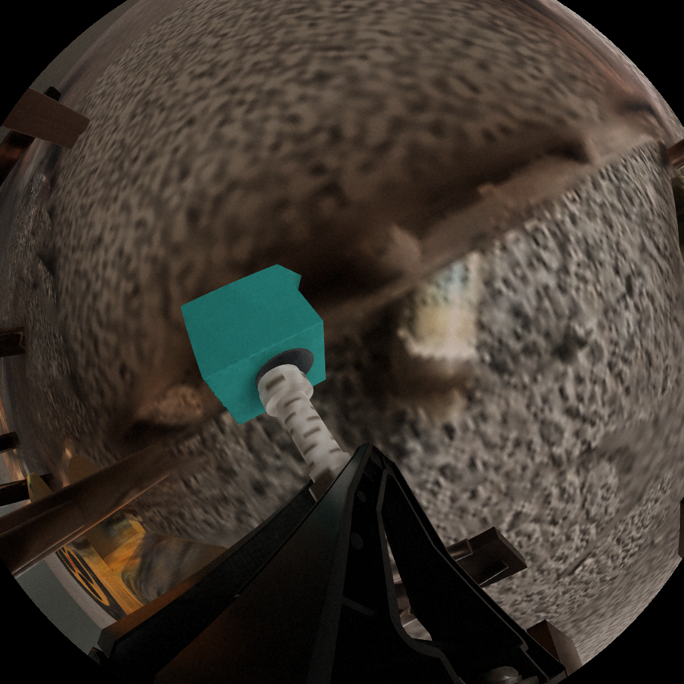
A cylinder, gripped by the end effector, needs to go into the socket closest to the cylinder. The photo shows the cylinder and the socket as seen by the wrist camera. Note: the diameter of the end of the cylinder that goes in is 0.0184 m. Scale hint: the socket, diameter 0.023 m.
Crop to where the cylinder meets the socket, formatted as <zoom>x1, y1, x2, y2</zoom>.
<zoom>160, 300, 370, 510</zoom>
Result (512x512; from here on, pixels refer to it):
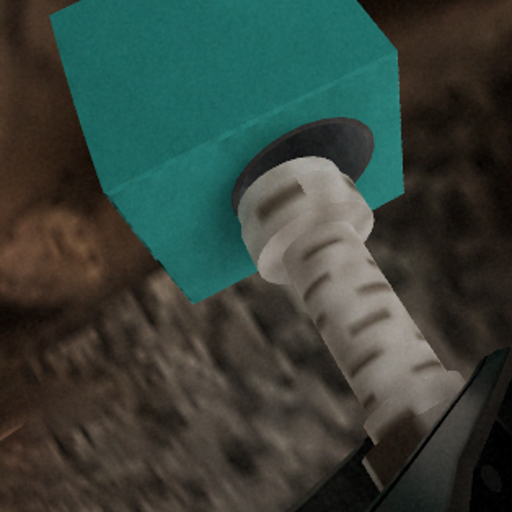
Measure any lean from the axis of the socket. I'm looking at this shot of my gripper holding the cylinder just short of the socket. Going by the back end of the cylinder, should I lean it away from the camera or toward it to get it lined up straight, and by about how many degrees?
Away from the camera, 3°
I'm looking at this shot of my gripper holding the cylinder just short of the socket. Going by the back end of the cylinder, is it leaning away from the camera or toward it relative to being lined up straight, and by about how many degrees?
Toward the camera, 3°
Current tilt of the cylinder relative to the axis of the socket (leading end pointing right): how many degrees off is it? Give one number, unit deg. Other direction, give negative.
+1
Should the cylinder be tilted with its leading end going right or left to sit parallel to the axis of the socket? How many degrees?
Left, 1 deg
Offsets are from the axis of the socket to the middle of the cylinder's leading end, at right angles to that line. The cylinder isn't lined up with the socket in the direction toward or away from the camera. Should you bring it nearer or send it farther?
Farther
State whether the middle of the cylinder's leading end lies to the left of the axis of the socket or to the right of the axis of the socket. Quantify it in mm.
Left, 3.8 mm
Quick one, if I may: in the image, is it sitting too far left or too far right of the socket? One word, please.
left
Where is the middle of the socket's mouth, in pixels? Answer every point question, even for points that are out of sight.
[305, 175]
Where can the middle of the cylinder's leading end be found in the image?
[288, 194]
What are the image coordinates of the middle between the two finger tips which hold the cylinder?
[458, 430]
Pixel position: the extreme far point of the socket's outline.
[322, 205]
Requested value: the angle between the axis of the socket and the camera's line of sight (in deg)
59 deg
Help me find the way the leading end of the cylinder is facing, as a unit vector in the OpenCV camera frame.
[-0.53, -0.66, 0.54]
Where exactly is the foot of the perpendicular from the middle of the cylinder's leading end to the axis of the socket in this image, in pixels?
[317, 195]
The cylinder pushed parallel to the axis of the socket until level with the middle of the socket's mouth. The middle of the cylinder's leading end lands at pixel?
[275, 173]
